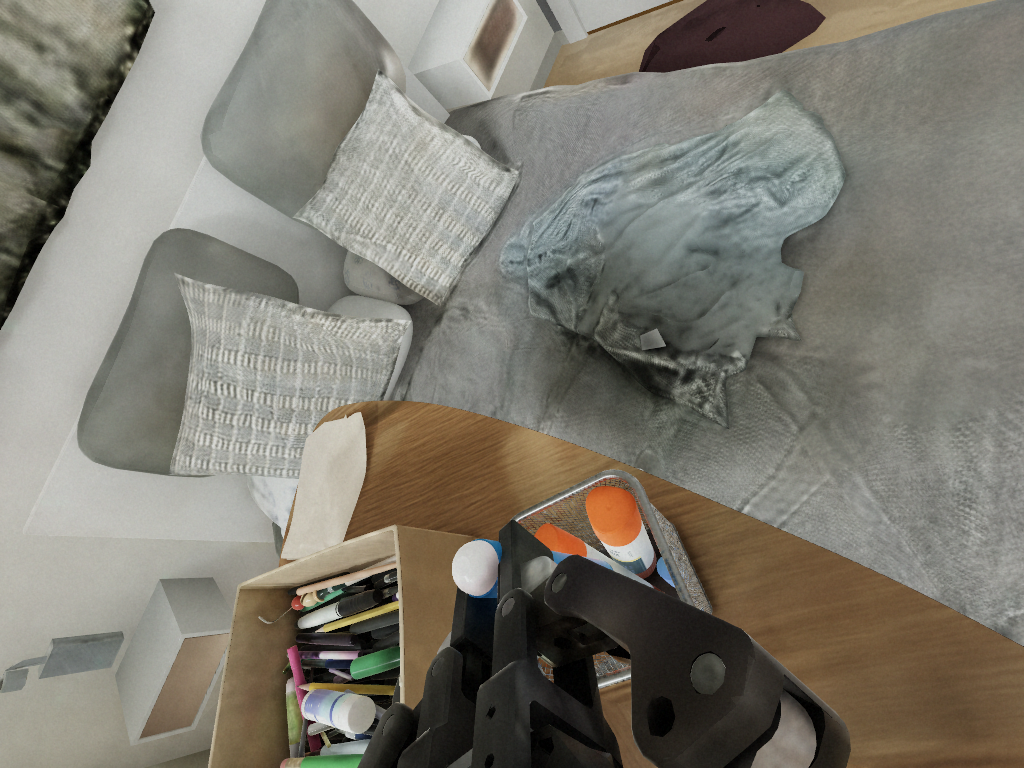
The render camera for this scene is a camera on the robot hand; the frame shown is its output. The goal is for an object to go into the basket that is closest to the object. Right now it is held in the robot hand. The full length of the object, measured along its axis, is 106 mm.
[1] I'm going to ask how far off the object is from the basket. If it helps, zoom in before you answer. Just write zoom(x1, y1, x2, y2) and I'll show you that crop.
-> zoom(370, 308, 830, 768)
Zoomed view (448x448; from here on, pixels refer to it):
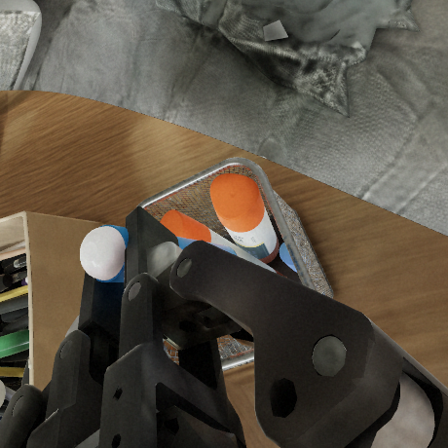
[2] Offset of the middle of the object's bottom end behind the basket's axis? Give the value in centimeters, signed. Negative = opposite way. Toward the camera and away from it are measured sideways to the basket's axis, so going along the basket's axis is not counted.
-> -1.7
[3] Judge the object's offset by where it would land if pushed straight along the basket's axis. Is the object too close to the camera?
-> Yes.
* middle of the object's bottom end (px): (223, 263)
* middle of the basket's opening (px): (210, 262)
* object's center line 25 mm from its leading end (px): (200, 261)
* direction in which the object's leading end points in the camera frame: [0.56, 0.36, 0.75]
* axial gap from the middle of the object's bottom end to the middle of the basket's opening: 2.0 cm
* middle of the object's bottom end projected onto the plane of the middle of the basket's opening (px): (238, 264)
